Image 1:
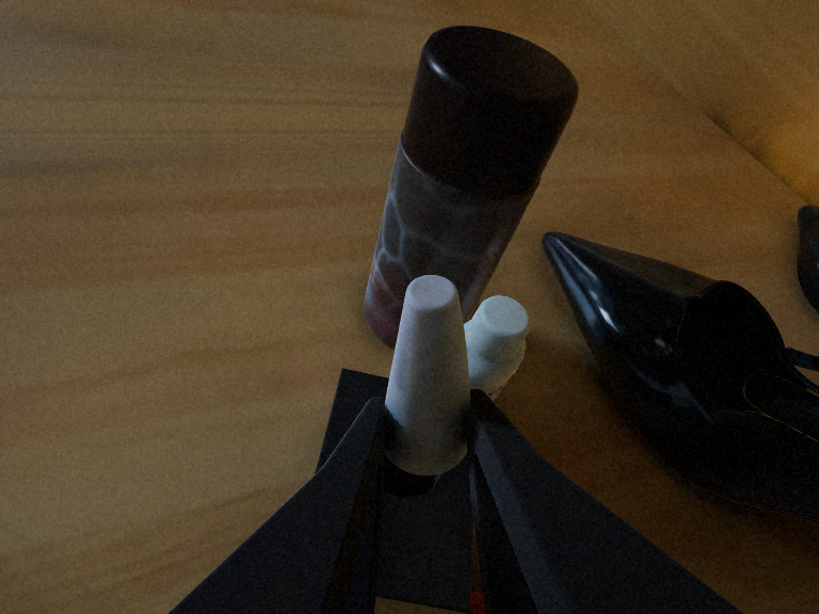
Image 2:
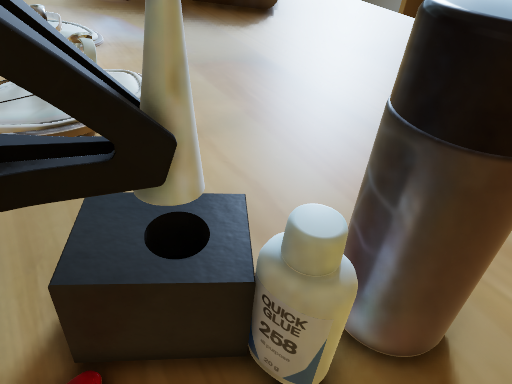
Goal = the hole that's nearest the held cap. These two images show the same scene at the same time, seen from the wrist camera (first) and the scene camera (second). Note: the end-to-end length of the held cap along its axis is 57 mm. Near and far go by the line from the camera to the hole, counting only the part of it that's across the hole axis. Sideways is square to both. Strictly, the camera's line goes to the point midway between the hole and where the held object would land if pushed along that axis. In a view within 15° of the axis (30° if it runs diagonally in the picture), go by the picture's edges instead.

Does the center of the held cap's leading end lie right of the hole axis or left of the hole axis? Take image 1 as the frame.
right

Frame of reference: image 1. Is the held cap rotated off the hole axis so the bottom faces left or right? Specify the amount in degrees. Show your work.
Bottom at (424, 435)
50 mm back along its center line: (430, 314)
If it were straight, that would be at (488, 323)
The difference has a component of 54.5 px left
At about 5.52 px/mm, that's 54.5 / 5.52 = 9.9 mm
Its back end leans asin(9.9 / 50) = 11° that way, so its bottom points right
Answer: right, 11°
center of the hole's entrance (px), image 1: (403, 457)
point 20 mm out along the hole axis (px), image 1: (418, 429)
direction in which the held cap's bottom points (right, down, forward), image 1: [0.00, 0.64, 0.76]
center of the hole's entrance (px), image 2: (177, 233)
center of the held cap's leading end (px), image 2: (169, 190)
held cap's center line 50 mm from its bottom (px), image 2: (163, 17)
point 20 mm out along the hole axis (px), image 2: (175, 188)
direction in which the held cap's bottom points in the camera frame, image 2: [-0.06, 0.91, 0.42]
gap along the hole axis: 20.6 mm
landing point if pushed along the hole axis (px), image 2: (172, 237)
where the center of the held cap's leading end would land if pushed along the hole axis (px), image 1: (408, 463)
